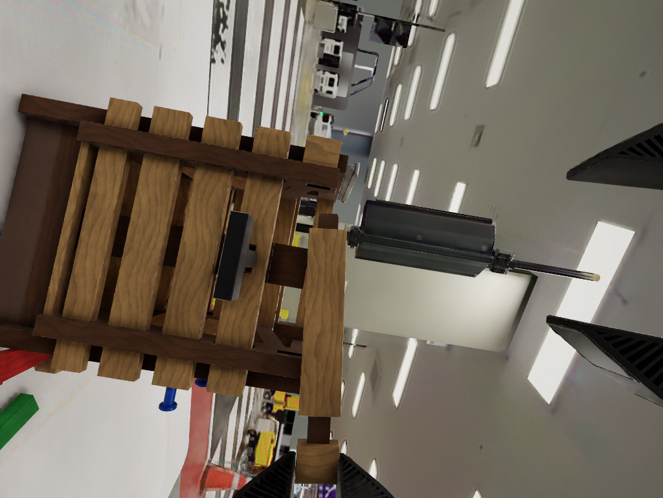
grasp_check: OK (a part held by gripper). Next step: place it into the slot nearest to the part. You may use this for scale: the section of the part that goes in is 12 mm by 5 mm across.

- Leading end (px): (328, 214)
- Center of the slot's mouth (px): (318, 186)
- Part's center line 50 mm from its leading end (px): (324, 298)
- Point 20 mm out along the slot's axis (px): (312, 217)
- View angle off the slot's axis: 76°
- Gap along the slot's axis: 17.5 mm
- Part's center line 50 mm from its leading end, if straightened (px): (313, 296)
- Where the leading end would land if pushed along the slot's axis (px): (333, 185)
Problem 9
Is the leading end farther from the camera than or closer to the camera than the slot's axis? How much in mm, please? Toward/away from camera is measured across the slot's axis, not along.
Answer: Unclear from this view: somewhere between 20.0 mm closer and 8.0 mm closer. A closer look or another angle would help.
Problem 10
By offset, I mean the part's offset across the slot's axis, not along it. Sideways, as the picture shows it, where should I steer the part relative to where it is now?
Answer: Further left
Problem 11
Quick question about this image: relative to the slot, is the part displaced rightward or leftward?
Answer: It's displaced rightward.
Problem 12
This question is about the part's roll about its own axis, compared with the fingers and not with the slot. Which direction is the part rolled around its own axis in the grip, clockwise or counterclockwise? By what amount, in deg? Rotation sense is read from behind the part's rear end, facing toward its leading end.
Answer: 0°
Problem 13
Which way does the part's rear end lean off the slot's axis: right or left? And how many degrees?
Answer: Right, 7°
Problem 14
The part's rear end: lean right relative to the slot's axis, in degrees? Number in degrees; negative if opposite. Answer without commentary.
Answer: 7
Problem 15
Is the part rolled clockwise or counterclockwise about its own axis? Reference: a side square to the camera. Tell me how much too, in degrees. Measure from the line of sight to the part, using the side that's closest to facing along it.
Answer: Clockwise, 1°
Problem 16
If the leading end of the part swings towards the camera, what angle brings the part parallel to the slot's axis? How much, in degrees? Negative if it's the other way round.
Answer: 8
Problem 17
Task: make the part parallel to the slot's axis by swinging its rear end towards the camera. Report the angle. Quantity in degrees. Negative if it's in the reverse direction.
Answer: -8
